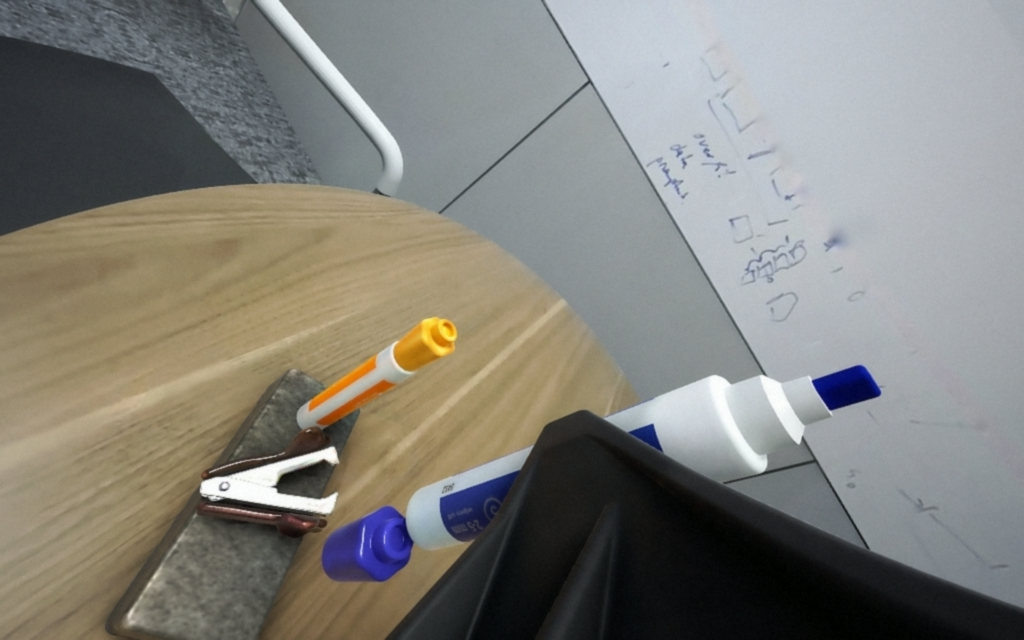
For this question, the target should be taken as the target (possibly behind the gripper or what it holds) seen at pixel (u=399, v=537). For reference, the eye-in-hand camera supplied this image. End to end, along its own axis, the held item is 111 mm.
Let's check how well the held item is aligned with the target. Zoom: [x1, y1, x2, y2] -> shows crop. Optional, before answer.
[330, 430, 540, 640]
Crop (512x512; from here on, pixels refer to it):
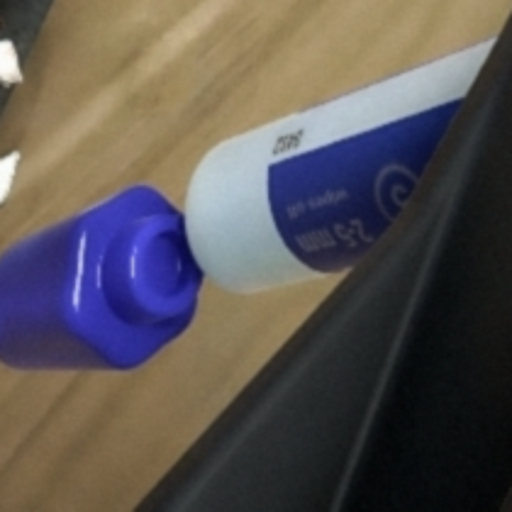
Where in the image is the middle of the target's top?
(170, 263)
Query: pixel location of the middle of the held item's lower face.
(245, 212)
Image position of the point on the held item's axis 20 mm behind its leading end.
(351, 179)
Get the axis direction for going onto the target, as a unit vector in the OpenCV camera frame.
[-0.75, 0.44, 0.50]
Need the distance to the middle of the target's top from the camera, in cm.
13.3 cm
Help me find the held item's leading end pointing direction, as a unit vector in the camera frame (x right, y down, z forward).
[-0.71, 0.45, 0.54]
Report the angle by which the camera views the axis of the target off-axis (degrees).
36
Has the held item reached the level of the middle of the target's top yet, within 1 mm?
no
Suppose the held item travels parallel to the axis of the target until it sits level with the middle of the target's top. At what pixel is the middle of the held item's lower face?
(226, 218)
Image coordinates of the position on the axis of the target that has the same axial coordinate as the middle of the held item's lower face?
(189, 257)
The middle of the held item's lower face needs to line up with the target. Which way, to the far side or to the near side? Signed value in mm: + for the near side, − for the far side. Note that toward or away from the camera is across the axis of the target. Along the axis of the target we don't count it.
9.0
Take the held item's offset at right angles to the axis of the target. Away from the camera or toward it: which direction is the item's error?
Away from the camera.
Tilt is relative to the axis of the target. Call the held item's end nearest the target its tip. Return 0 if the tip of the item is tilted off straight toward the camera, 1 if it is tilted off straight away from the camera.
1
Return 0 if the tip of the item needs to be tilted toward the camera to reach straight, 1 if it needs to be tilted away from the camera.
0
